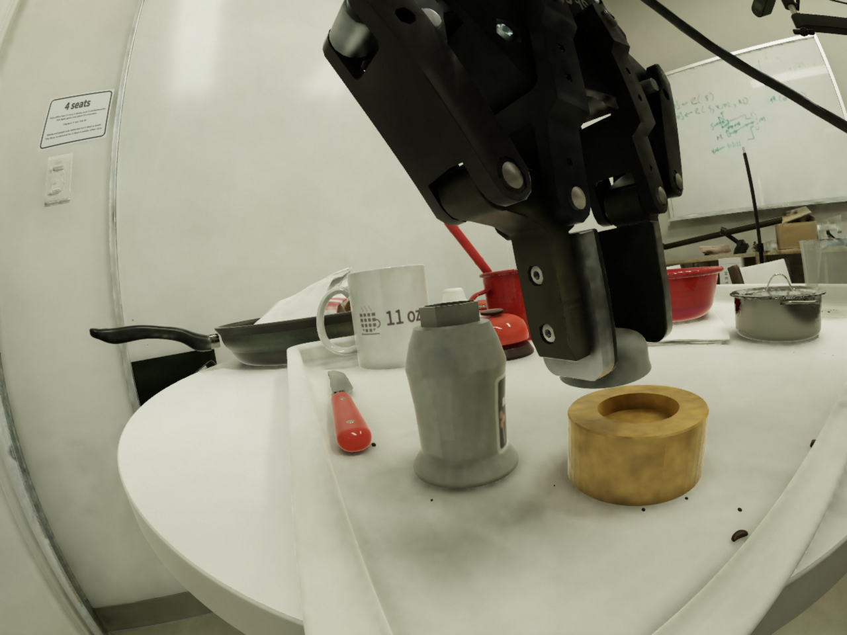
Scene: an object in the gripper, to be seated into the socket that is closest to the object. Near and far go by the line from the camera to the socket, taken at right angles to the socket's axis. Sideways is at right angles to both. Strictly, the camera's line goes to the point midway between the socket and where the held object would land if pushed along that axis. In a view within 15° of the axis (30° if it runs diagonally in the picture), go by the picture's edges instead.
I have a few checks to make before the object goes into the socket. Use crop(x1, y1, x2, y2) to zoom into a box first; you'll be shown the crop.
crop(430, 280, 760, 610)
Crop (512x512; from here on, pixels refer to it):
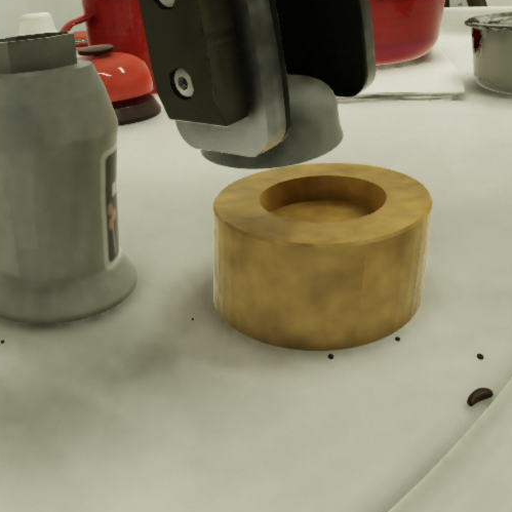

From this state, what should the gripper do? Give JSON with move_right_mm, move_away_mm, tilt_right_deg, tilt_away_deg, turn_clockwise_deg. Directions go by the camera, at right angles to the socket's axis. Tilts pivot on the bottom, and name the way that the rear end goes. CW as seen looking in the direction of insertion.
{"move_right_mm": 11.5, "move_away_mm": 16.6, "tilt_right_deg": 3, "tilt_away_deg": 5, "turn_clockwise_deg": 0}

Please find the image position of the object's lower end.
[271, 139]

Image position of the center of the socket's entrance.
[323, 196]

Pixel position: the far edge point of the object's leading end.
[273, 116]

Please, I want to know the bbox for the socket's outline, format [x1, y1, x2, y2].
[259, 175, 386, 222]

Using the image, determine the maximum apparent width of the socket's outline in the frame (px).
127 px

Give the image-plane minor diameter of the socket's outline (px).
47 px

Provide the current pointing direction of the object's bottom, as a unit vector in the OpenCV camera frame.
[0.21, 0.97, 0.13]

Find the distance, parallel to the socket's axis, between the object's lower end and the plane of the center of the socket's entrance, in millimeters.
19 mm

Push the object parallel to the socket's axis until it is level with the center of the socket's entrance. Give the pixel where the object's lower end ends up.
[272, 225]

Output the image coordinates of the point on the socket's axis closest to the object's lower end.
[323, 118]

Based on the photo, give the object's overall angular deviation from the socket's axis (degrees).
6°
